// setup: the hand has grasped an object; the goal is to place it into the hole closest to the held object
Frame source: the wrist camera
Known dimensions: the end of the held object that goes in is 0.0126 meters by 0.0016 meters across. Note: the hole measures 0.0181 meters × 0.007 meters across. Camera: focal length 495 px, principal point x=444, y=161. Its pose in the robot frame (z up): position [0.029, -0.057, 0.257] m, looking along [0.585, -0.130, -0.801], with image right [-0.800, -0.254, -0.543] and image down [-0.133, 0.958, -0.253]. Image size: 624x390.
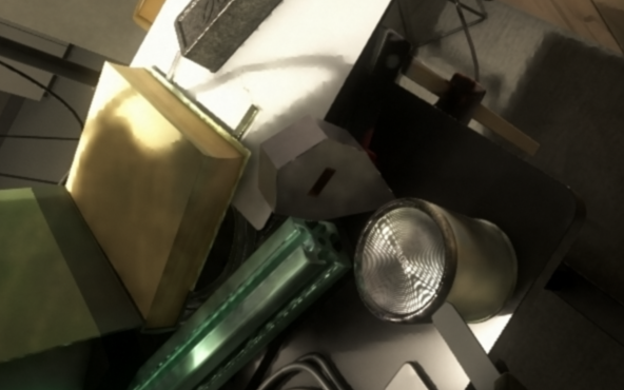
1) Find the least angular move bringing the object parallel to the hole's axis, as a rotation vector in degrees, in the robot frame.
[1, 3, 5]
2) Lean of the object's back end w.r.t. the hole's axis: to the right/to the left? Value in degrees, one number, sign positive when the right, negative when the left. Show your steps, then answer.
Leading end at x=439, y=308
30 mm back along its center line: x=479, y=366
If it were straight, that would be at x=481, y=362
The difference has a component of 3.7 px to the left
At about 2.49 px/mm, that's 3.7 / 2.49 = 1.5 mm
Its back end leans asin(1.5 / 30) = 3° that way, so its leading end points to the right
Final answer: -3
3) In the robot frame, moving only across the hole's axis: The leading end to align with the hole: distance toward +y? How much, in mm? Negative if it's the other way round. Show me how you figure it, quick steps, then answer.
Move to the right ≈ -8.3 mm, along [-0.42, -0.79, -0.44]
Move away from the viewer ≈ 4.8 mm, along [0.21, 0.38, -0.90]
y: -8.3 × -0.79 + 4.8 × 0.38 = 8.4 mm
Final answer: 8.4
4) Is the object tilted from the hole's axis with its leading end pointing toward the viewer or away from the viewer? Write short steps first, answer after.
Leading end at x=439, y=308
30 mm back along its center line: x=479, y=366
If it were straight, that would be at x=481, y=362
The difference has a component of 1.8 px away from the viewer
At about 0.72 px/mm, that's 1.8 / 0.72 = 2.5 mm
Its back end leans asin(2.5 / 30) = 5° that way, so its leading end points toward the viewer
Final answer: Toward
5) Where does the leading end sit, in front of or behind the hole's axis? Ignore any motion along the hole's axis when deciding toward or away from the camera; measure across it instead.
In front
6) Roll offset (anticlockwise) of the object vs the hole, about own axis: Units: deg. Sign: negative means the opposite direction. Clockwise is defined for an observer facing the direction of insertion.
-2
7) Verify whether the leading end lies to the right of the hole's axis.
Yes
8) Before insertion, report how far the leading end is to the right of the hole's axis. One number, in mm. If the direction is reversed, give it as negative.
8.3
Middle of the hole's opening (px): x=321, y=182
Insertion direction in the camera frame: [-0.59, -0.57, 0.58]
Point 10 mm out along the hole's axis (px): x=329, y=193
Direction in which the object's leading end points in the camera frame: [-0.56, -0.64, 0.52]
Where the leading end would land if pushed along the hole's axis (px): x=330, y=169
